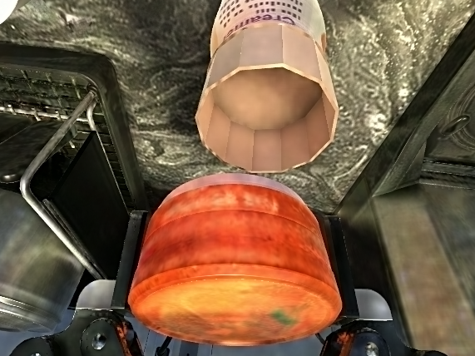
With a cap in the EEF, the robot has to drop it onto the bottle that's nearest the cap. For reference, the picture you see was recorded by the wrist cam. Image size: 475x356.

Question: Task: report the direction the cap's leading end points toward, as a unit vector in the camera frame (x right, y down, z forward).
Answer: [0.03, -0.71, 0.71]
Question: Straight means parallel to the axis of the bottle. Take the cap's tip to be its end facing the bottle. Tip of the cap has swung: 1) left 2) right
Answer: 1
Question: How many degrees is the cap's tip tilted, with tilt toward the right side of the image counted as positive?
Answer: -6°
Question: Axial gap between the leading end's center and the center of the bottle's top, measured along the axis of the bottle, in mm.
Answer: 39 mm
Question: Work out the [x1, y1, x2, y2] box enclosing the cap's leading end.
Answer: [156, 172, 309, 261]
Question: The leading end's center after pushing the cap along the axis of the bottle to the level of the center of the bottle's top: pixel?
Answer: [239, 160]
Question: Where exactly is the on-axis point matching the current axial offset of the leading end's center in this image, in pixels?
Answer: [261, 197]
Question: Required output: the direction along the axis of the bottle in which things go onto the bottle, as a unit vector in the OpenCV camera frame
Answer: [0.12, -0.76, 0.64]
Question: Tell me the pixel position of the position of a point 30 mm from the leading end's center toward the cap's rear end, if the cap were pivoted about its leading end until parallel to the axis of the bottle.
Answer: [224, 296]
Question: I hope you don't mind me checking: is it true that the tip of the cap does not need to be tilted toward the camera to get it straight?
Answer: No
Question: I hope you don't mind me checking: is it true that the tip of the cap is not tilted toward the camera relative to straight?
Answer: Yes
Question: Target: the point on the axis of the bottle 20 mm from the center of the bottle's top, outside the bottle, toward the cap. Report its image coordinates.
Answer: [262, 159]
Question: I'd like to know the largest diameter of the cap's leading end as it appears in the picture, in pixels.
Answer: 152 px
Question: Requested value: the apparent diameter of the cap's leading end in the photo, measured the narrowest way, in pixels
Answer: 88 px
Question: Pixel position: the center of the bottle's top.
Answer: [263, 128]
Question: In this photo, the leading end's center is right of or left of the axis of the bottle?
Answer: Left
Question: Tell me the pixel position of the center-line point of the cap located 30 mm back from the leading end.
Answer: [232, 294]
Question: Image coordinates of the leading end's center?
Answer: [232, 225]
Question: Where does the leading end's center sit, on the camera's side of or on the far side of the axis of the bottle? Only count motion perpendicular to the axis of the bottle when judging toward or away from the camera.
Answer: Far side
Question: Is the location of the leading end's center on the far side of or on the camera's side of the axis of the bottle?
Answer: Far side
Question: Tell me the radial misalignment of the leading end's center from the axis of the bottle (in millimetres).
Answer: 26 mm
